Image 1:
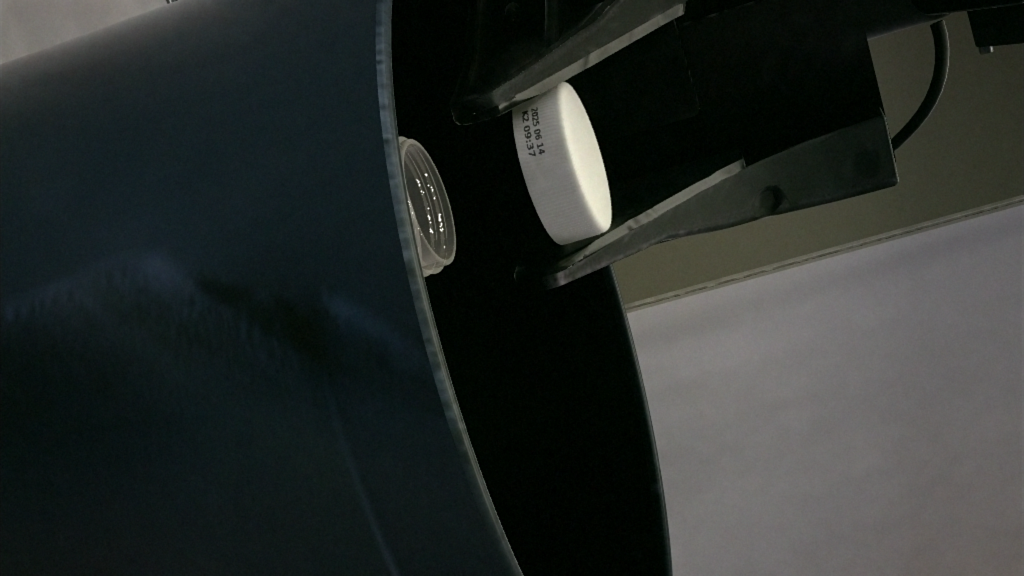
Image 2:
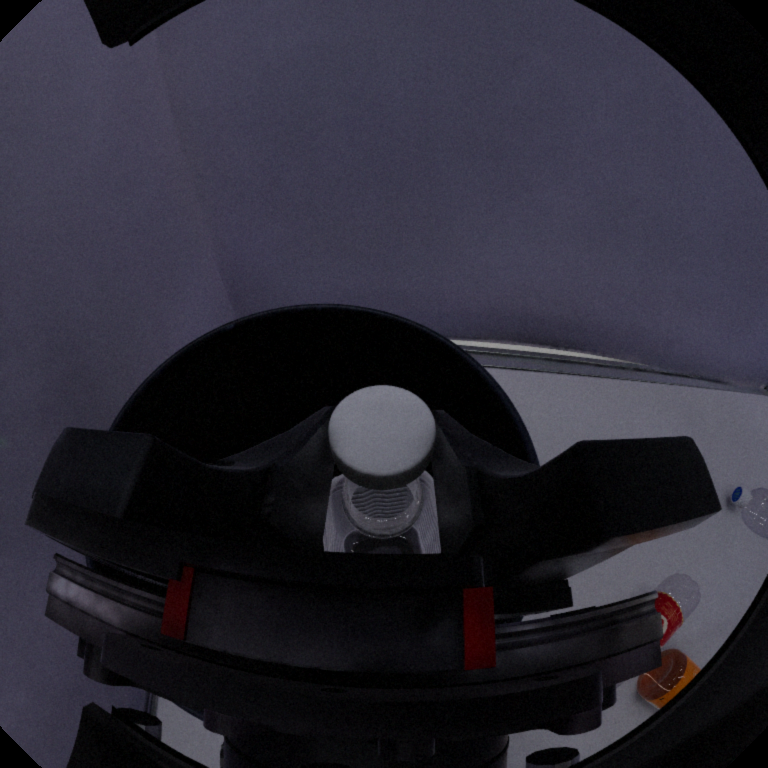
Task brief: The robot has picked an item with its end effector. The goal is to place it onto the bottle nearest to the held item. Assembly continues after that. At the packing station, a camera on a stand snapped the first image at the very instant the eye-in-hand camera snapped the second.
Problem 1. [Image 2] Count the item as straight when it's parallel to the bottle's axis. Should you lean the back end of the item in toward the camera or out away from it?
toward

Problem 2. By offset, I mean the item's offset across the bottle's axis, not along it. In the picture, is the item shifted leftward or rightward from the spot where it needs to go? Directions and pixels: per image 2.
It's shifted rightward.

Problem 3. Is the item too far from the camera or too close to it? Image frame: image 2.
Too far from the camera, by 4.9 mm.

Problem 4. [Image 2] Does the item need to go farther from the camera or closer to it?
Closer to the camera, by 4.9 mm.
